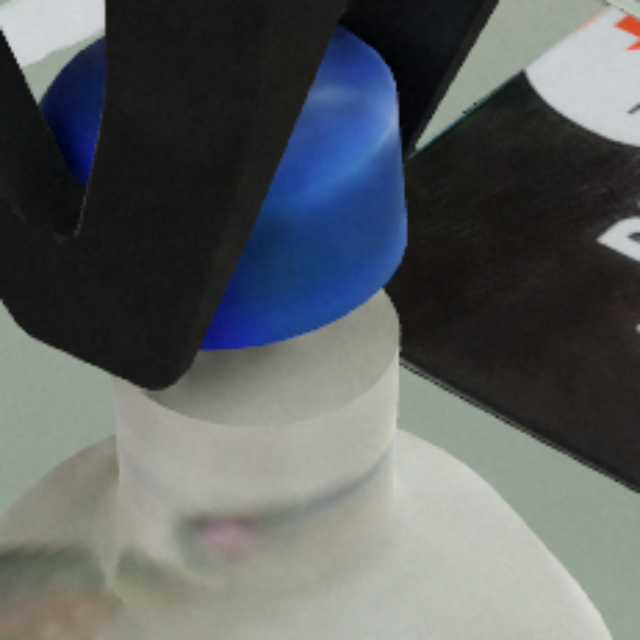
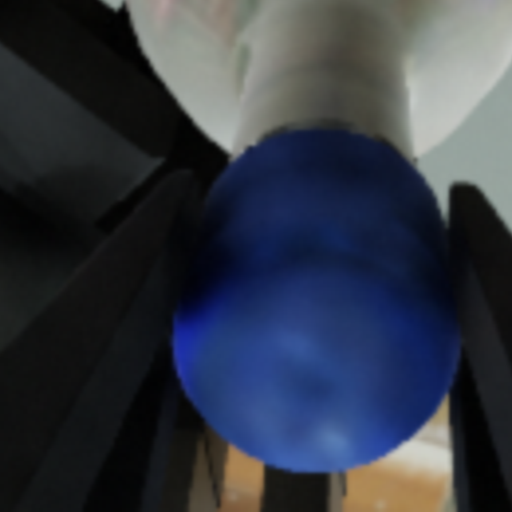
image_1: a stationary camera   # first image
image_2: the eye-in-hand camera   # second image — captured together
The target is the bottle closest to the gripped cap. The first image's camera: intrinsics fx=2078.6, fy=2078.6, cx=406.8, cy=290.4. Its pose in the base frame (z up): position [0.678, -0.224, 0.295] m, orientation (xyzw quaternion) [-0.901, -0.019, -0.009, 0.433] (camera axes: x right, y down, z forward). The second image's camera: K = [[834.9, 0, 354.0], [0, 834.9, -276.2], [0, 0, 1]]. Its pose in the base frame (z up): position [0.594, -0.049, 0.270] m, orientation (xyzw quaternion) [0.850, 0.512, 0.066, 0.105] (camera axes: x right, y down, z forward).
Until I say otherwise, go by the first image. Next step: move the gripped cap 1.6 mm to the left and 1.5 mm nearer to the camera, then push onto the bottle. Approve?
Not yet. That move goes the wrong way. Swing the gripped cap's back end 5° to the right and 3° nearer to the camera, pivoting on its leading end. Move the gripped cap 1.6 mm to the right and 1.5 mm nearer to the camera. Then push it straight on.
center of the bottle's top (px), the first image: [255, 328]
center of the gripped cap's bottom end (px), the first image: [233, 243]
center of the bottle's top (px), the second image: [321, 201]
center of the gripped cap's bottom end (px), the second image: [322, 241]
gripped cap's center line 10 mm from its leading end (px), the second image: [317, 315]
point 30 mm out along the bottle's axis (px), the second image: [310, 472]
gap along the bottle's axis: 7.9 mm
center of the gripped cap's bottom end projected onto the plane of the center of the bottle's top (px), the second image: [324, 187]
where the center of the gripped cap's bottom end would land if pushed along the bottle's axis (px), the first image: [235, 317]
